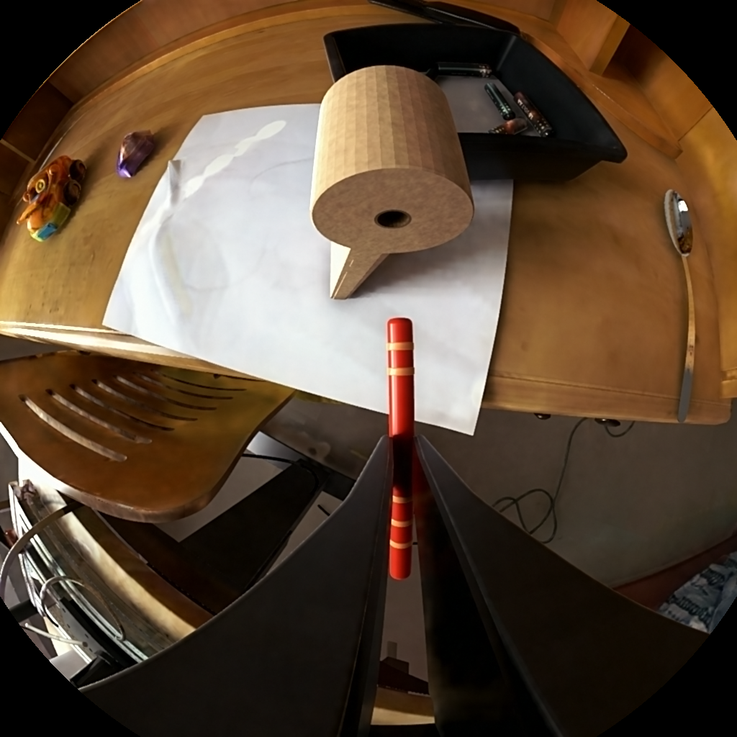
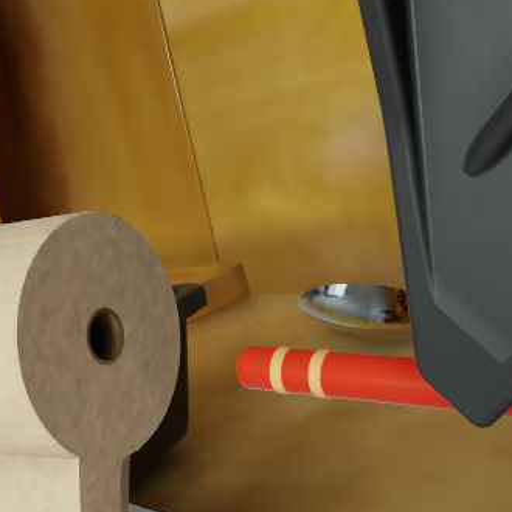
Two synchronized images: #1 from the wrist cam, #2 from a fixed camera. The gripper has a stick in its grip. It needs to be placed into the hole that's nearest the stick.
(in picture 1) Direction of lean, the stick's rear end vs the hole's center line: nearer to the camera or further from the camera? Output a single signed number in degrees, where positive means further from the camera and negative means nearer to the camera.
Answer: 6
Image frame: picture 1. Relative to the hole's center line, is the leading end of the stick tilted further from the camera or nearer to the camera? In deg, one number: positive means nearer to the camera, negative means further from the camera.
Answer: 6
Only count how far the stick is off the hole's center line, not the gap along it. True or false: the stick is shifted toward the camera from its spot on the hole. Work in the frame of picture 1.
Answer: False
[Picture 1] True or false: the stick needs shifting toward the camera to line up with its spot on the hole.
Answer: True
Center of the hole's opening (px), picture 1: (392, 219)
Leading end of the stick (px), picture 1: (399, 318)
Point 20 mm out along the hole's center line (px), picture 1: (396, 283)
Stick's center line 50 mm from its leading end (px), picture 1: (402, 489)
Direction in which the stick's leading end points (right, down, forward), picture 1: [-0.03, -1.00, -0.04]
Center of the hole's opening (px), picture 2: (105, 336)
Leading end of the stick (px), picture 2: (244, 366)
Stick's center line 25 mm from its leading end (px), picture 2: (388, 379)
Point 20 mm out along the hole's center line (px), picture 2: (194, 332)
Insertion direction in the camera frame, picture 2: [-0.73, 0.07, 0.68]
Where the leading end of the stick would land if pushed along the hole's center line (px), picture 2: (116, 368)
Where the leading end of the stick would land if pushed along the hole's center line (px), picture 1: (395, 230)
